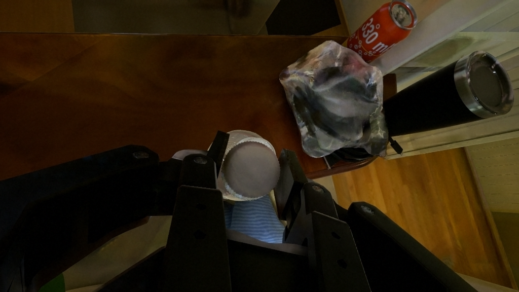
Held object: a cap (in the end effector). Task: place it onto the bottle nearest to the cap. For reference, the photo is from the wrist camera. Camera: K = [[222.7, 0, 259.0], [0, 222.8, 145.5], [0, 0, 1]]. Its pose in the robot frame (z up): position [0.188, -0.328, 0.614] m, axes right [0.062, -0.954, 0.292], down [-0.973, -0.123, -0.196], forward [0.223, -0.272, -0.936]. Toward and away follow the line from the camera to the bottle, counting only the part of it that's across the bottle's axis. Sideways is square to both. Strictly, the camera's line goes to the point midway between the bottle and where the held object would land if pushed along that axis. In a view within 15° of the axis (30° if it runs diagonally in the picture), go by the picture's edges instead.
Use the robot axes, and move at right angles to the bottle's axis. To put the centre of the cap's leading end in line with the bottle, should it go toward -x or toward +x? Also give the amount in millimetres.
+x, 14.1 mm

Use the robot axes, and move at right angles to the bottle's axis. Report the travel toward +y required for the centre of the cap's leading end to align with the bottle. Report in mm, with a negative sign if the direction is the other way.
-10.6

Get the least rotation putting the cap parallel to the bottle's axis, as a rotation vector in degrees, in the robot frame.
[6, -4, 0]

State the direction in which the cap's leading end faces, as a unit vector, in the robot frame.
[-0.08, -0.11, -0.99]

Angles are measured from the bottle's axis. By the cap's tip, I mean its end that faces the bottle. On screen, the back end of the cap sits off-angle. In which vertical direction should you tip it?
Down

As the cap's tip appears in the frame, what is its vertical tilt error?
Tip tilted down

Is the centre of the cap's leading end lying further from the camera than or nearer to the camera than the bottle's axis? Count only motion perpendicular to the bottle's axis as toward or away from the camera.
Nearer

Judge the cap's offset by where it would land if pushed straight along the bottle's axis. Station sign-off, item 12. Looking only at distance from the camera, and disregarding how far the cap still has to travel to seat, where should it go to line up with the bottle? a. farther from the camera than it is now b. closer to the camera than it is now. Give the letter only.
a

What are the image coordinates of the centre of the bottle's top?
(258, 155)

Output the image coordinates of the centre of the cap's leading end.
(248, 173)

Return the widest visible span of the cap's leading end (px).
54 px

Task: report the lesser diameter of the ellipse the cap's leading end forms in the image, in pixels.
52 px

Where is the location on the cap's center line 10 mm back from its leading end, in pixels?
(251, 170)

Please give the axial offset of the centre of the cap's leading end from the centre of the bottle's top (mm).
17.8 mm

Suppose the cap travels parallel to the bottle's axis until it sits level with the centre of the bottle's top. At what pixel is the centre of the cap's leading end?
(241, 175)

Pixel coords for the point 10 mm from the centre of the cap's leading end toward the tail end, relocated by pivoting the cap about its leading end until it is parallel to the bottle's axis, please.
(252, 171)
